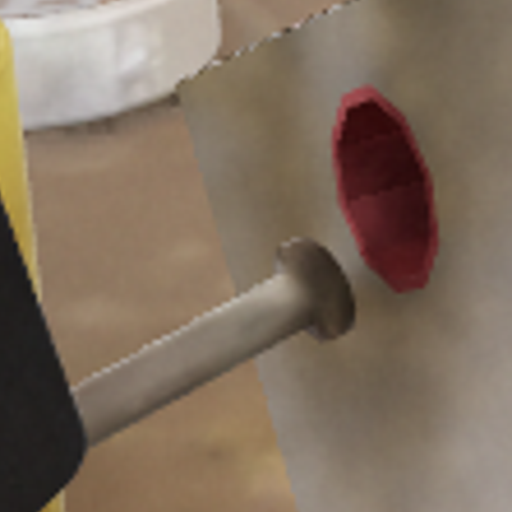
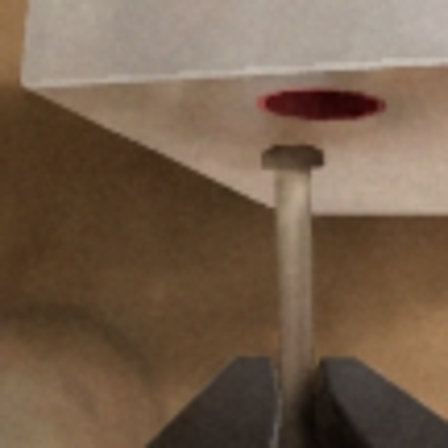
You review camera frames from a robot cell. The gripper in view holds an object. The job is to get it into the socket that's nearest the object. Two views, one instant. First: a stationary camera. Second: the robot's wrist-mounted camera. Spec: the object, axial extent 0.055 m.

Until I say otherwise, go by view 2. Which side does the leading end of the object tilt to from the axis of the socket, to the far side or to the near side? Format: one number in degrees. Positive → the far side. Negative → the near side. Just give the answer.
-11
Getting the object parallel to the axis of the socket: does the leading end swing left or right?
Right
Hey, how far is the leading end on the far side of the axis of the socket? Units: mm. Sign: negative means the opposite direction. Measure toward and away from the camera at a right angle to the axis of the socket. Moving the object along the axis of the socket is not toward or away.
5.5
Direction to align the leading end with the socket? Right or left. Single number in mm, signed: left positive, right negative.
-2.6
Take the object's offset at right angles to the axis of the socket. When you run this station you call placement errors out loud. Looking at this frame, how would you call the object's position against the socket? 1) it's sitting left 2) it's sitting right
1
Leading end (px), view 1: (334, 278)
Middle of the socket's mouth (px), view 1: (383, 190)
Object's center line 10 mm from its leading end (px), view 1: (207, 348)
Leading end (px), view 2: (292, 145)
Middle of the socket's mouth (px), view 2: (320, 105)
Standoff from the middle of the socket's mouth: 3.0 mm
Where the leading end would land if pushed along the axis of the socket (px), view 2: (293, 117)
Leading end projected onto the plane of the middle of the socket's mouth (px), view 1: (374, 266)
